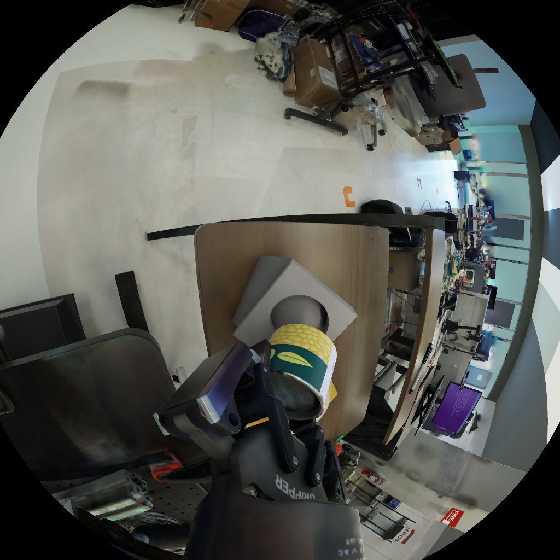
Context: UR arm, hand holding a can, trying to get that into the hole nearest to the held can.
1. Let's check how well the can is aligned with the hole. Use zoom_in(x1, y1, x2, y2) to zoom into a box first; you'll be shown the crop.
zoom_in(210, 250, 390, 430)
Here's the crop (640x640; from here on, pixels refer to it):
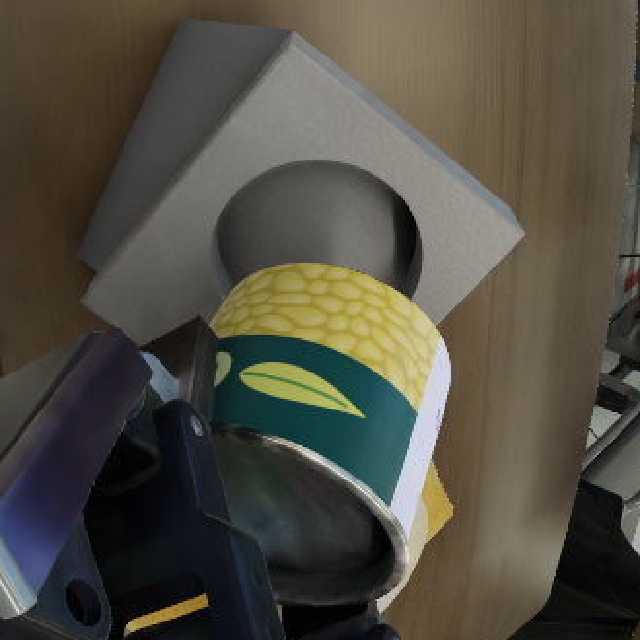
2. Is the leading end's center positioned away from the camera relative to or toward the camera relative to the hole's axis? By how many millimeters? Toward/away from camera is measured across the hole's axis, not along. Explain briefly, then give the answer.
Leading end at (331, 358), hole at (316, 261)
Gap along the axis ≈ 37.2 mm
Pushed straight in, it lands at (330, 292)
Its miss has a component of 30.6 px away from the camera
Scale that way ≈ 2.95 px/mm
Offset = 30.6 / 2.95 = 10.4 mm
=> 10.4 mm away
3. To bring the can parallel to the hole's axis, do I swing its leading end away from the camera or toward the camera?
away
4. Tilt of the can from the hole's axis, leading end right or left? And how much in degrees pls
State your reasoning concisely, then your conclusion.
Leading end at (331, 358)
50 mm back along its center line: (263, 509)
If it were straight, that would be at (330, 488)
The difference has a component of 67.6 px left
At about 4.79 px/mm, that's 67.6 / 4.79 = 14.1 mm
Its back end leans asin(14.1 / 50) = 16° that way, so its leading end points right
=> 16 degrees right
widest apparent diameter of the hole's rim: 213 px
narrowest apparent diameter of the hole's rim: 190 px
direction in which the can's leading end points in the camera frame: [0.36, -0.42, 0.83]
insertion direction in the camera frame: [0.09, -0.25, 0.96]
